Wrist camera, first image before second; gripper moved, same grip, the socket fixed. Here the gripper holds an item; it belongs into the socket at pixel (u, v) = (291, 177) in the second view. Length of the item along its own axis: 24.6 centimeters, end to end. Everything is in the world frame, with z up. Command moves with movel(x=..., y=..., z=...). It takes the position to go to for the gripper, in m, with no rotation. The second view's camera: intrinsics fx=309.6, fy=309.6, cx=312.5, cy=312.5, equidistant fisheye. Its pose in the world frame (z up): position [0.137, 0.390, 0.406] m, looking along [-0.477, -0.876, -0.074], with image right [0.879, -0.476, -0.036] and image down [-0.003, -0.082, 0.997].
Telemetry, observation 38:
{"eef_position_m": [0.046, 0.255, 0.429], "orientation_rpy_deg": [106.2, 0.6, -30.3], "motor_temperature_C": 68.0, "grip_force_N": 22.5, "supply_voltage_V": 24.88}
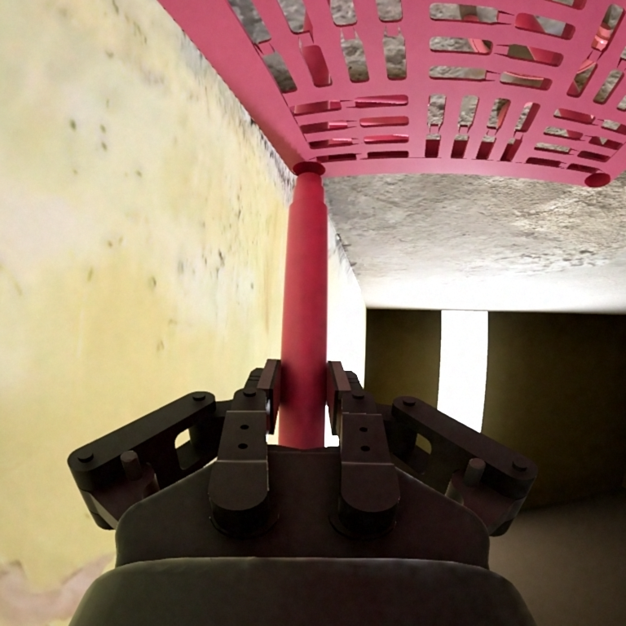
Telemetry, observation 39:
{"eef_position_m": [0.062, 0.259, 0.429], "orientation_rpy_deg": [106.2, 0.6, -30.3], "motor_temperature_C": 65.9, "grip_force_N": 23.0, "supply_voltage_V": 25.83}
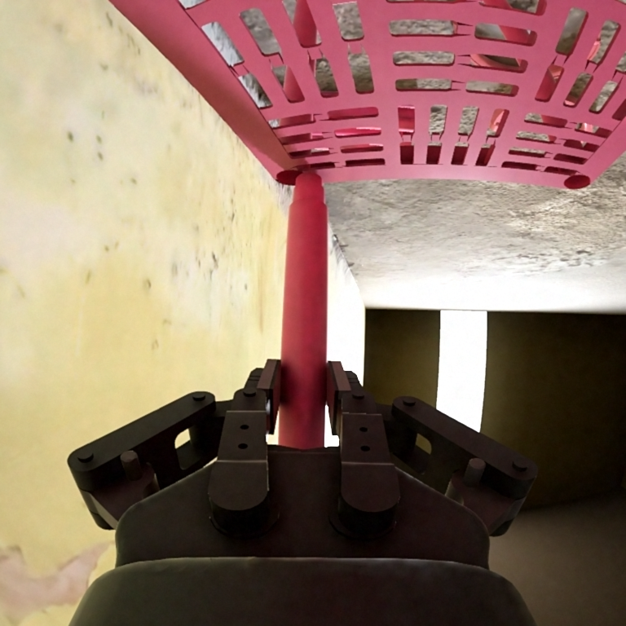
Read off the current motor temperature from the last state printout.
65.9 C

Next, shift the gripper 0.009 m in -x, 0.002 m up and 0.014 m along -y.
movel(x=0.053, y=0.245, z=0.431)
